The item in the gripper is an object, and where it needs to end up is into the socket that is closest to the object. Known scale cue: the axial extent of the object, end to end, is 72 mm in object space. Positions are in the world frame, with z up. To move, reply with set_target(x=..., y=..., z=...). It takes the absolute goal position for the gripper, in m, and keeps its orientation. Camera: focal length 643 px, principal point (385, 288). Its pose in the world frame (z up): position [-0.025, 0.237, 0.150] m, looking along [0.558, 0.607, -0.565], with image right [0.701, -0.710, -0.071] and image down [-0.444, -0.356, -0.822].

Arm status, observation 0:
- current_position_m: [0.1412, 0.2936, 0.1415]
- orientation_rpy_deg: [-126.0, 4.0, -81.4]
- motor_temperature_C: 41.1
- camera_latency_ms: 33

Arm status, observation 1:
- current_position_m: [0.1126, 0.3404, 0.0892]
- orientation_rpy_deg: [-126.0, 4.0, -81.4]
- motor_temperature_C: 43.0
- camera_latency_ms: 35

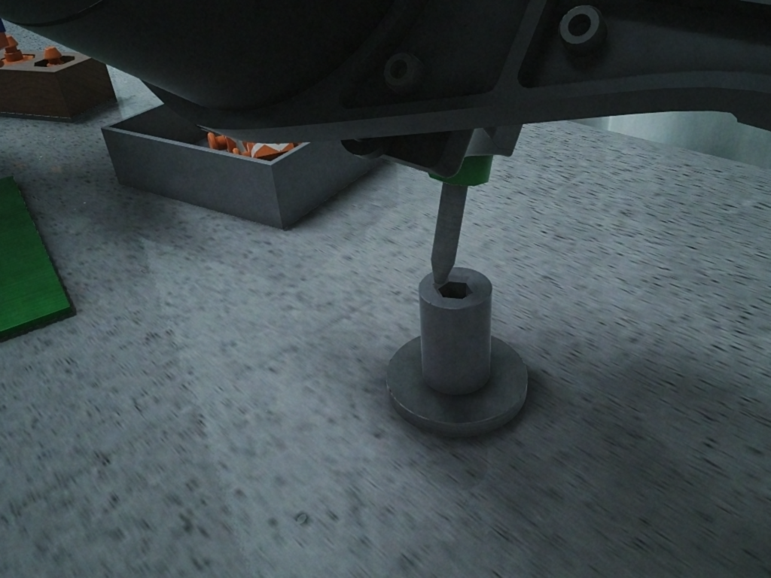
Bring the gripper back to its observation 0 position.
set_target(x=0.1412, y=0.2936, z=0.1415)
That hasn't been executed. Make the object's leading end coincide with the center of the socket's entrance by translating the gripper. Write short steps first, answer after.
Now at [0.1126, 0.3404, 0.0892]
Move by [0.0052, -0.0017, -0.0035]
x: 0.1126 + 0.0052 = 0.1178
y: 0.3404 - 0.0017 = 0.3387
z: 0.0892 - 0.0035 = 0.0857
Answer: set_target(x=0.1178, y=0.3387, z=0.0857)
